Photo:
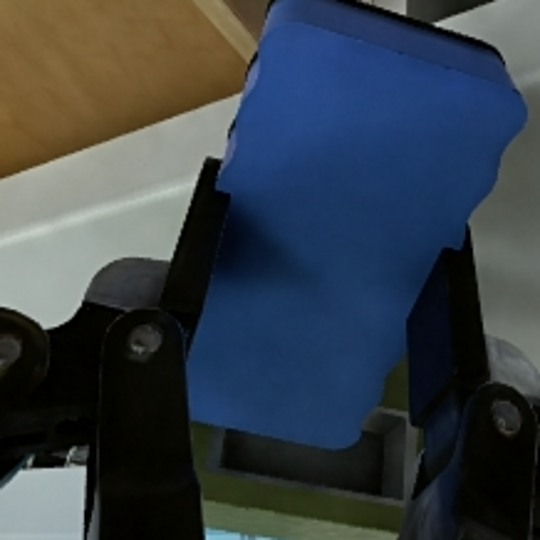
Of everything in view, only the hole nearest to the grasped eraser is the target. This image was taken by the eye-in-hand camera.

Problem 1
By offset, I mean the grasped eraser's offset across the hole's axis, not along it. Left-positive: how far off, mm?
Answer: 22 mm

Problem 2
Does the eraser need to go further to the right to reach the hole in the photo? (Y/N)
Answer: Y

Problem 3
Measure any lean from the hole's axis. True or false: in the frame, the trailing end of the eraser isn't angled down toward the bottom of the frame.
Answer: True

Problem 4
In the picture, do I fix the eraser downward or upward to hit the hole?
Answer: Fix it downward in the picture.

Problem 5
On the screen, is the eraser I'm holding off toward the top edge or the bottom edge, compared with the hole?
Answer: top
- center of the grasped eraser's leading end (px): (256, 397)
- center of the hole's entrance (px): (317, 440)
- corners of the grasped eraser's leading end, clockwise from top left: (178, 344), (340, 382), (341, 453), (158, 415)
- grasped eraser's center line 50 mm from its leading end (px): (314, 253)
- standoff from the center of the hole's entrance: 19 mm
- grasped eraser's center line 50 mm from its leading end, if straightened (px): (304, 321)
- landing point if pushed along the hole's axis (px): (243, 418)
